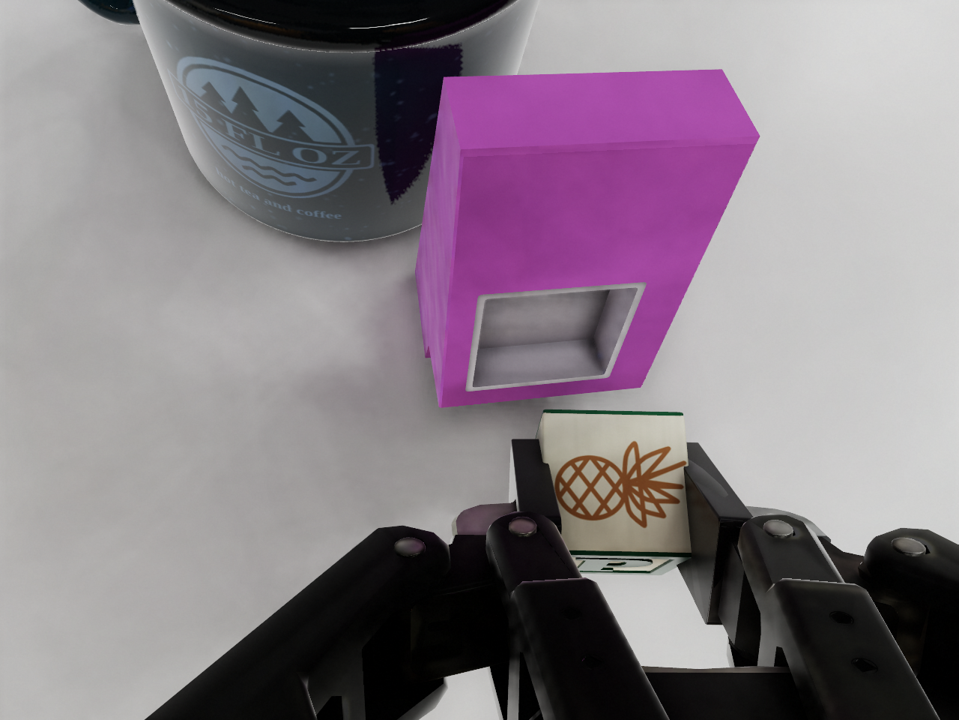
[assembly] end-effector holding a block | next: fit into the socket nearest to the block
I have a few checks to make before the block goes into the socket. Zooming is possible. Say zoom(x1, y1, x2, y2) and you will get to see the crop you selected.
zoom(320, 200, 770, 650)
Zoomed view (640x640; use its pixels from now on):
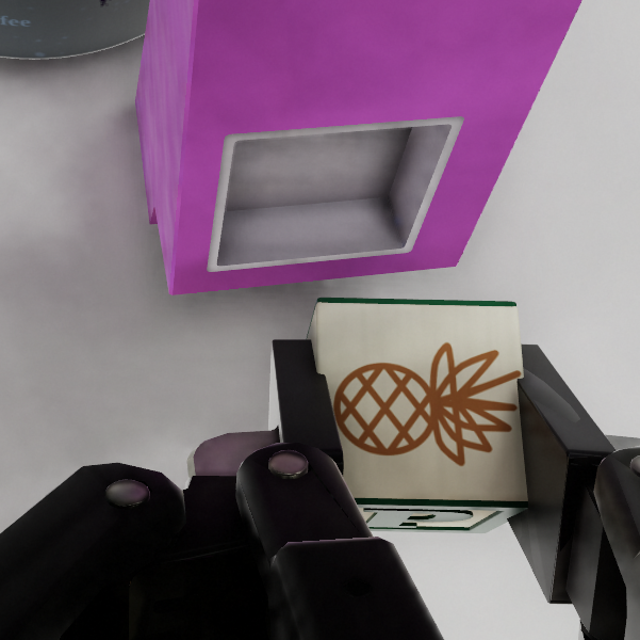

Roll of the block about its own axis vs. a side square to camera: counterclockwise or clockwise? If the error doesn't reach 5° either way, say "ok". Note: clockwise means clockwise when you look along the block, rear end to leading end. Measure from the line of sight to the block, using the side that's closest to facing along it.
Clockwise
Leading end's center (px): (401, 328)
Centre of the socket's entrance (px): (327, 199)
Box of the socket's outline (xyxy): [216, 123, 452, 266]
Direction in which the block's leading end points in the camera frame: [0.02, -0.93, 0.38]

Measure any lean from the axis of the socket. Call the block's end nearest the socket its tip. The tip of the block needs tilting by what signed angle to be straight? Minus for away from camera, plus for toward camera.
-9°

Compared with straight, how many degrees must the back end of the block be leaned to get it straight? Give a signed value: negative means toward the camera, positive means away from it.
-9°

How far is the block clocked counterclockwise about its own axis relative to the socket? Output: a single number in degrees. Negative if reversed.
5

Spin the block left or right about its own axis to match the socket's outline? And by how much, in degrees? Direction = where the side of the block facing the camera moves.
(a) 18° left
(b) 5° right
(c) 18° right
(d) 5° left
b
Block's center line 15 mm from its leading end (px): (405, 422)

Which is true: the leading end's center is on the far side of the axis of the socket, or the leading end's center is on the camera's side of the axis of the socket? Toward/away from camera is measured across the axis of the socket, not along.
Far side
